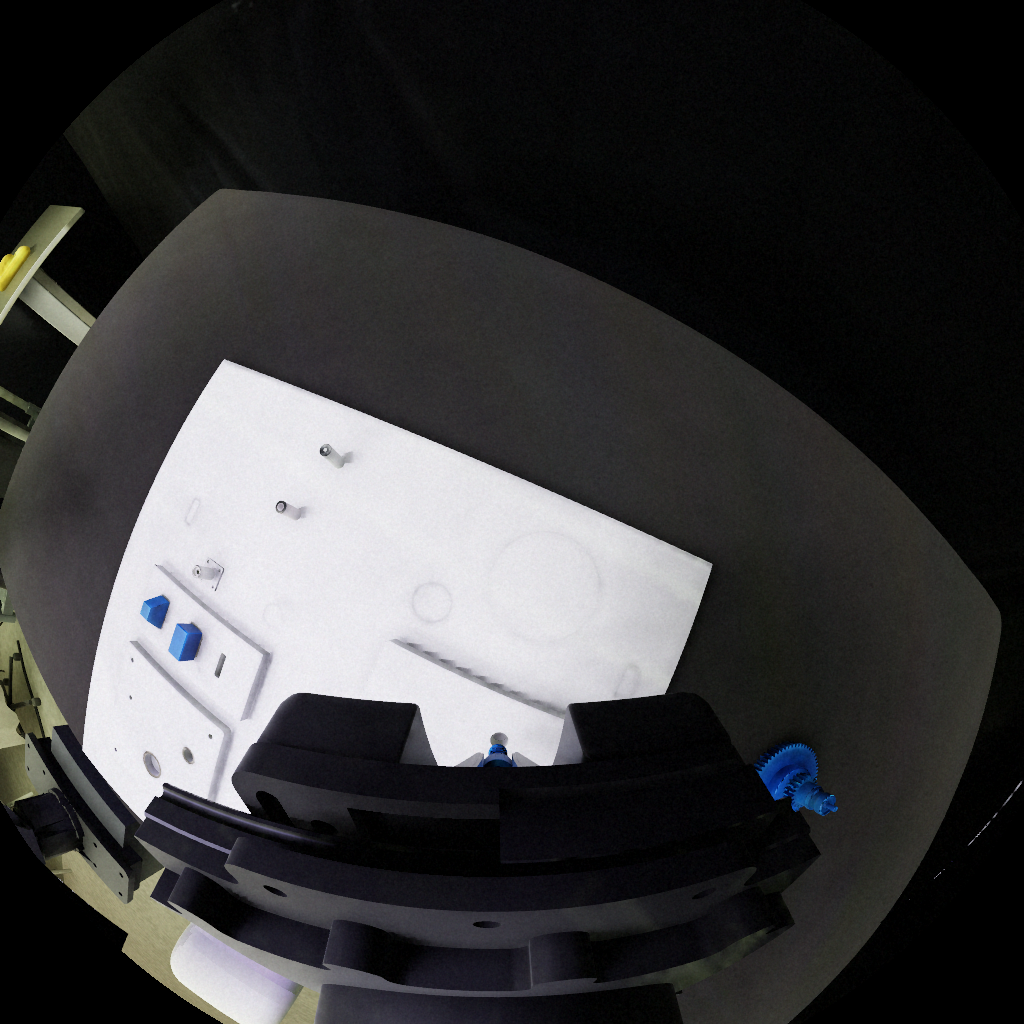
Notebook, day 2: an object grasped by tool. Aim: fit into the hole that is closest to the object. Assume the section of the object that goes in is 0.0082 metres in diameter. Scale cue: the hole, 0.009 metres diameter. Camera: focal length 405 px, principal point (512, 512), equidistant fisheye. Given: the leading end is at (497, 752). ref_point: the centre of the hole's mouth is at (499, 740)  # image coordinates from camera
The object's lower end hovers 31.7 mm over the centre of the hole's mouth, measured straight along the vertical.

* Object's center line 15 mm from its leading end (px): (497, 763)
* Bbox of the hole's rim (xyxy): [490, 732, 508, 748]
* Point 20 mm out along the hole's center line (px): (498, 753)
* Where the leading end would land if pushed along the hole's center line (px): (499, 731)
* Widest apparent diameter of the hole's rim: 18 px
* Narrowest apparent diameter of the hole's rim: 16 px
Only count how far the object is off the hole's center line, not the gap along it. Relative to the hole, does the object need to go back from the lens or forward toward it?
Back from the lens, 5.1 mm.
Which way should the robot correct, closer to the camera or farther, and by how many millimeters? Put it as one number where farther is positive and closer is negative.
+5.1 mm
